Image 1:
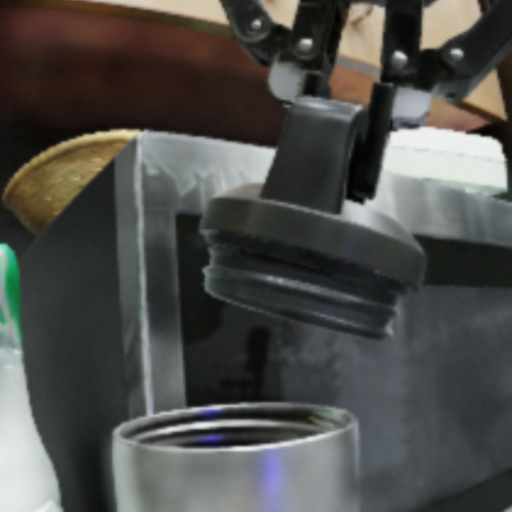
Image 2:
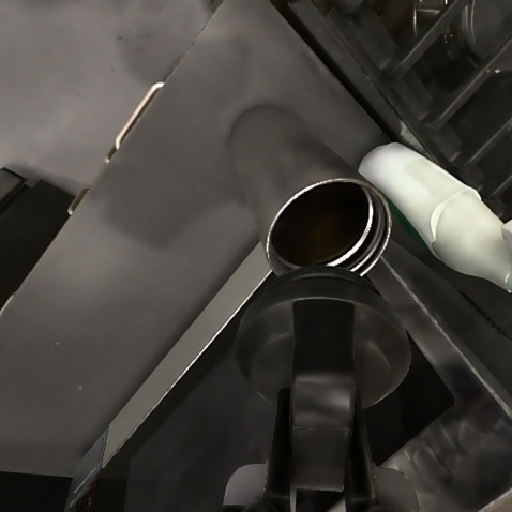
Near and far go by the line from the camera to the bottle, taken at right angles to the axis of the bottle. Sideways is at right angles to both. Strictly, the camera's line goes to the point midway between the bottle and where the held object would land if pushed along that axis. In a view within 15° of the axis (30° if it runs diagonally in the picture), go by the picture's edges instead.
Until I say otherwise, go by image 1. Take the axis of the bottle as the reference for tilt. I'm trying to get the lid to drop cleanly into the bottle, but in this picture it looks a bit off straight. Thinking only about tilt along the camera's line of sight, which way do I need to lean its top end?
Away from the camera
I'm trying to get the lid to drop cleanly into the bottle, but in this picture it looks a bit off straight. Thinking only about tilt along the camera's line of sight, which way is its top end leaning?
Toward the camera
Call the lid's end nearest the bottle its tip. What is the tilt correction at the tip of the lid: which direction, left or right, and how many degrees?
Right, 19°
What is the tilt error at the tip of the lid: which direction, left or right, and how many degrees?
Left, 19°
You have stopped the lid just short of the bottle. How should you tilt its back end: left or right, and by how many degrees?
Left, 19°
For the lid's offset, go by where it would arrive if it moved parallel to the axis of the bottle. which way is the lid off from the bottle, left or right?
right
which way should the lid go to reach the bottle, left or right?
left
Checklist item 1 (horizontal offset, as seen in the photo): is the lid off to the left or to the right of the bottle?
Right
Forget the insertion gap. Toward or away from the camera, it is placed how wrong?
Too far away from the camera
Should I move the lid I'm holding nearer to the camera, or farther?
I should move it nearer.
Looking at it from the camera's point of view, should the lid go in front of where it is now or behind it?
front
